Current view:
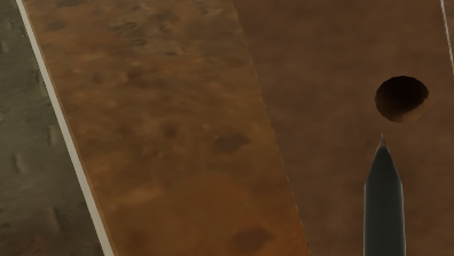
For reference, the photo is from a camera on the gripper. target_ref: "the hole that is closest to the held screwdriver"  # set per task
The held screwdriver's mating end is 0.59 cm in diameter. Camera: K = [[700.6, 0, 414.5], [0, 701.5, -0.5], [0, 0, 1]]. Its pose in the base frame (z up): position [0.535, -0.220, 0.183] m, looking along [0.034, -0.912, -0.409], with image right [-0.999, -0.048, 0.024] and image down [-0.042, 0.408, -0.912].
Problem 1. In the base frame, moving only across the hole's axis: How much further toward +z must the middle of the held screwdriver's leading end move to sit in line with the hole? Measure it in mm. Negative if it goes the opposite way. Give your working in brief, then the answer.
Move to the right ≈ 3.6 mm, along [-1.00, -0.07, 0.00]
Move away from the viewer ≈ 1.4 mm, along [0.00, 0.00, -1.00]
z: 3.6 × 0.0 + 1.4 × -1.0 = -1.4 mm
Answer: -1.4
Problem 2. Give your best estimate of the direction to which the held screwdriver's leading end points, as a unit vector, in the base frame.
[0.11, -0.98, 0.15]
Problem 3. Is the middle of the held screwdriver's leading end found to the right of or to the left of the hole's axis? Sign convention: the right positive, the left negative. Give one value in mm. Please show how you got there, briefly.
Leading end at [382, 133], hole at [402, 99]
Gap along the axis ≈ 12.9 mm
Pushed straight in, it lands at [383, 93]
Its miss has a component of 19.1 px to the left
Scale that way ≈ 5.27 px/mm
Offset = 19.1 / 5.27 = 3.6 mm
Answer: -3.6
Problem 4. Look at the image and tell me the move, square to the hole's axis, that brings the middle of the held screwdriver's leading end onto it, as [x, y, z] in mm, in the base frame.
[-3.6, -0.3, -1.4]
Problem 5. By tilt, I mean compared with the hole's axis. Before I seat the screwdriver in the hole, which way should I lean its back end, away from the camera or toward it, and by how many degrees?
Toward the camera, by 9 degrees.
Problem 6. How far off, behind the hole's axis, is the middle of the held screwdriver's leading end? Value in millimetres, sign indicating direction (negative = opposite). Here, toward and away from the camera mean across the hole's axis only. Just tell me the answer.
-1.4
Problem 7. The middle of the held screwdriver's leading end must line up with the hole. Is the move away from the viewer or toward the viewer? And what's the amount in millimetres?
1.4 mm away
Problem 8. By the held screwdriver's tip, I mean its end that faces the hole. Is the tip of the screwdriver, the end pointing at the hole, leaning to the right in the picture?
No
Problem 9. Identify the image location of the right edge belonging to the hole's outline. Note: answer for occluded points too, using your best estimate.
[430, 100]
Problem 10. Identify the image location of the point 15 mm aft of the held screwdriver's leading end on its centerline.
[384, 201]
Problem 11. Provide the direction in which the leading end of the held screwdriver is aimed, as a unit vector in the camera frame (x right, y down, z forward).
[-0.06, -0.54, 0.84]
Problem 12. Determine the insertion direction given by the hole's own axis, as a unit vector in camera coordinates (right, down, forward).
[-0.02, -0.41, 0.91]
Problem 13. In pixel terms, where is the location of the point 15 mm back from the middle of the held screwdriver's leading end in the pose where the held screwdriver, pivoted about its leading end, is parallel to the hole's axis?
[380, 190]
